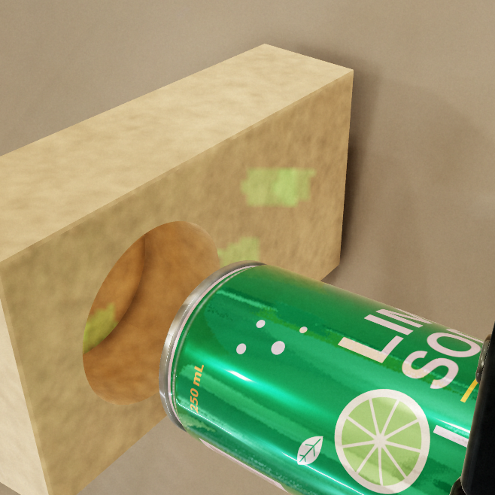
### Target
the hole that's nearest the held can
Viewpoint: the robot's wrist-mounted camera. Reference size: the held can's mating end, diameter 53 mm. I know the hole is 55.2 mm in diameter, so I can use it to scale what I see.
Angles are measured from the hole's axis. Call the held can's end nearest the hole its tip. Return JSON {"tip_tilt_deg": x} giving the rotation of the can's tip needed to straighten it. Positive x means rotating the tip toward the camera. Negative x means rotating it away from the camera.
{"tip_tilt_deg": 9}
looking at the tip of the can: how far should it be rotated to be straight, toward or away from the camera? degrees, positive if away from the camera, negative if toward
-9°
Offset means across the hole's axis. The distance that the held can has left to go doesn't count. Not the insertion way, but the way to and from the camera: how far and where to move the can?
5.2 mm closer to the camera
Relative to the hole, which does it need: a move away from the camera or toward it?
toward
